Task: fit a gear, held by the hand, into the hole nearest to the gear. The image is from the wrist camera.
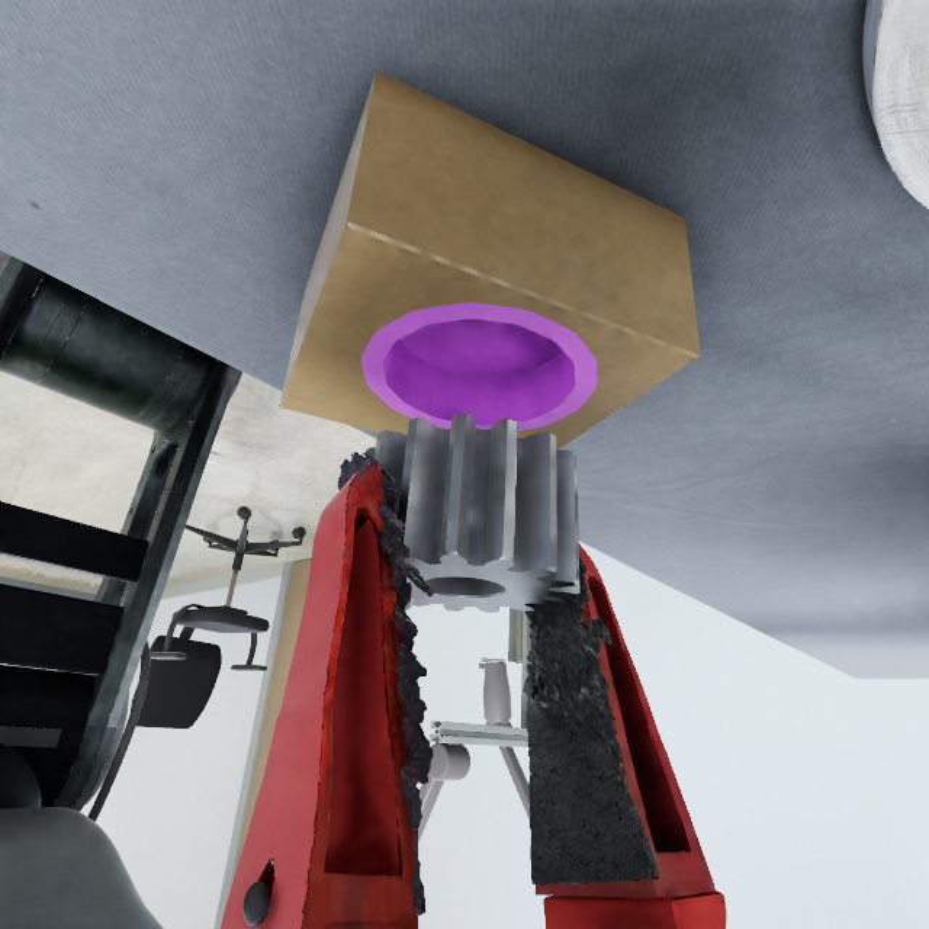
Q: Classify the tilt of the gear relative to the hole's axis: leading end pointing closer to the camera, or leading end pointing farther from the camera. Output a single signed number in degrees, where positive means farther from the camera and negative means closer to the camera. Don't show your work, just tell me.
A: 1
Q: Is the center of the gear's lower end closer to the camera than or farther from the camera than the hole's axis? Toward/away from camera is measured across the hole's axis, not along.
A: closer
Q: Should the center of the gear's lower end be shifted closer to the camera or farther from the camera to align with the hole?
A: farther
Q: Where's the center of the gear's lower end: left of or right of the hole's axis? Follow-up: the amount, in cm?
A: left, 0.03 cm
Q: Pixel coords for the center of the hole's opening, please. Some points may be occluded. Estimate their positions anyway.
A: (478, 379)
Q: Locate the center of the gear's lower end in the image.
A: (471, 465)
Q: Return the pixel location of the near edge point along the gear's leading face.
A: (474, 412)
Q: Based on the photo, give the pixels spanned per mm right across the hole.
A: 4.3
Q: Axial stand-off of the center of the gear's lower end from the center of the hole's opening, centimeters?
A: 2.49 cm
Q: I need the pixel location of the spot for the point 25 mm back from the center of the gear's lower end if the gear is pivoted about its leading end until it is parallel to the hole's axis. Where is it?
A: (463, 589)
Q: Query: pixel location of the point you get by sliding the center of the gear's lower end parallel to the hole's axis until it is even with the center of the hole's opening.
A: (478, 362)
